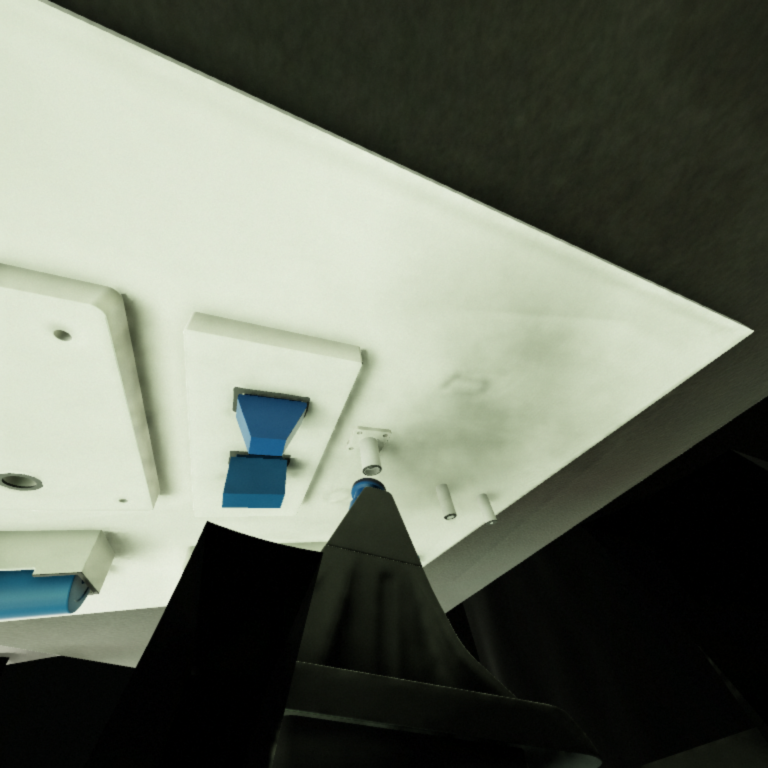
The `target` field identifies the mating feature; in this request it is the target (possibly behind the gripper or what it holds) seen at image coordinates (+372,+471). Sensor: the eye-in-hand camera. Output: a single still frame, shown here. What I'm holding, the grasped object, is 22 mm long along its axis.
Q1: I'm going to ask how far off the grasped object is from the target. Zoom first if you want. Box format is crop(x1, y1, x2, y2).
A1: crop(320, 430, 420, 530)
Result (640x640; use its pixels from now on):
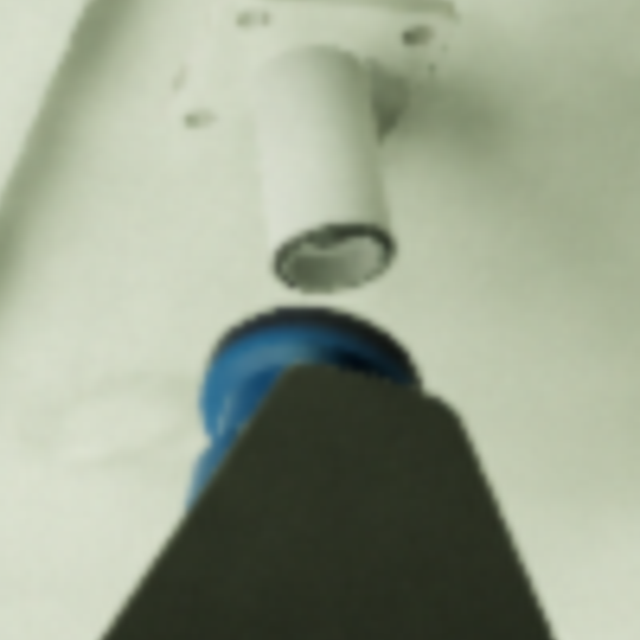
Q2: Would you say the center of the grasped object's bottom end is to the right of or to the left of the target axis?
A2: left
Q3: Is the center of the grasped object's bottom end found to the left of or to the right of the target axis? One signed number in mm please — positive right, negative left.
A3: -2.3
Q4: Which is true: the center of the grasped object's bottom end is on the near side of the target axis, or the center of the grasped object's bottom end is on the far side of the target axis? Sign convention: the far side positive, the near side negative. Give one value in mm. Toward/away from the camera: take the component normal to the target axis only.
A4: 2.6
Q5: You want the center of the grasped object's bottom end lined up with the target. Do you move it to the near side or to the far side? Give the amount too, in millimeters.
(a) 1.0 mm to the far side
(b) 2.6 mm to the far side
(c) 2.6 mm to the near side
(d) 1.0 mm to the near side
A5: c
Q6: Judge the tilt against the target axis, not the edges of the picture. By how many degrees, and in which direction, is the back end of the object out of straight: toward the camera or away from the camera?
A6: 19°, toward the camera
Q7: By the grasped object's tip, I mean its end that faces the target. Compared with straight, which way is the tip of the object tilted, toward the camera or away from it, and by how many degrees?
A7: Away from the camera, 19°
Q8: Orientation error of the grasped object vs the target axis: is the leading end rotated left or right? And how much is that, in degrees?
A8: right, 13°
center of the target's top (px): [334, 263]
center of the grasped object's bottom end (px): [314, 381]
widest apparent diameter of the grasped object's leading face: 219 px
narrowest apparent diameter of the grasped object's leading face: 156 px
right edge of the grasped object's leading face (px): [424, 381]
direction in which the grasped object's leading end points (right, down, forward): [0.08, -0.46, 0.88]
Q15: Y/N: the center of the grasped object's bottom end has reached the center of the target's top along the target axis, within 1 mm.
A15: no
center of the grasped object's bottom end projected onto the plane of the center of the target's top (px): [302, 288]
